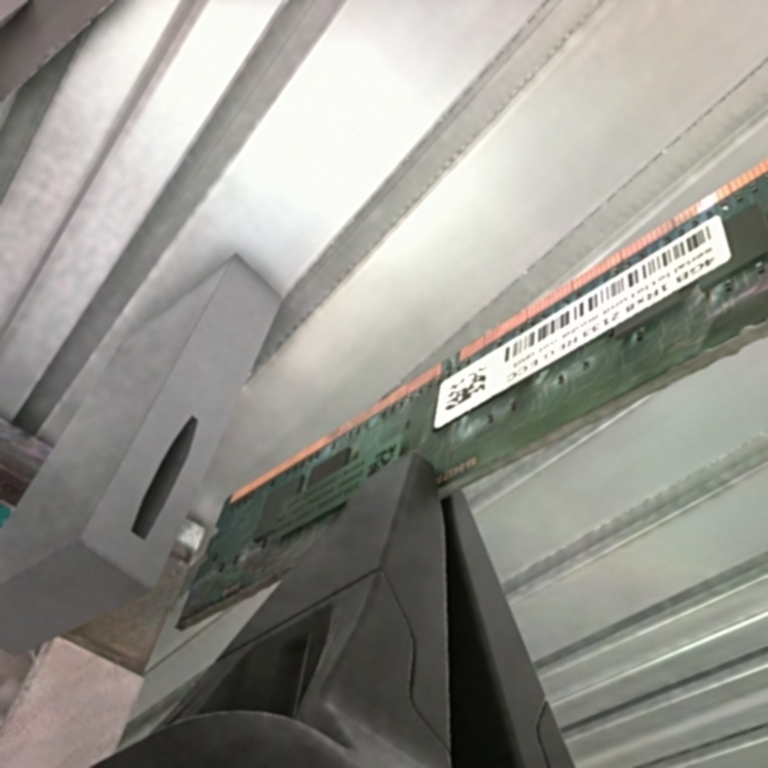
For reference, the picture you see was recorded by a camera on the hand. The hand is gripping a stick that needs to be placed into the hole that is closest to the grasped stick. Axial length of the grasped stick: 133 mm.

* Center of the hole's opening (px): x=168, y=472
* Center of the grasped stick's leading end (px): x=204, y=560
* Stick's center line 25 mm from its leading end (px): x=290, y=511
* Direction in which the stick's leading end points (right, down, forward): [-0.71, 0.45, 0.54]
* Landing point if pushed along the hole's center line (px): x=193, y=566
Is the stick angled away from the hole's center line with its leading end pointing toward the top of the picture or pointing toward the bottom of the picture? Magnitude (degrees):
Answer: 3 degrees down
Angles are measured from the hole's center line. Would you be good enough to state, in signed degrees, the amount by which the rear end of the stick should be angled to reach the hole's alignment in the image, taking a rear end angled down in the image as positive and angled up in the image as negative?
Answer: +3°
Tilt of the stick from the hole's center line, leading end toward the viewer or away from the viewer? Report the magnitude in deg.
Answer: 0 degrees
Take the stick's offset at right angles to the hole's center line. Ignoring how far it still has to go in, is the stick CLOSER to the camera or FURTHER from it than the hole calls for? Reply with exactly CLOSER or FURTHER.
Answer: CLOSER
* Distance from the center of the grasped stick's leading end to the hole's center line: 19.2 mm
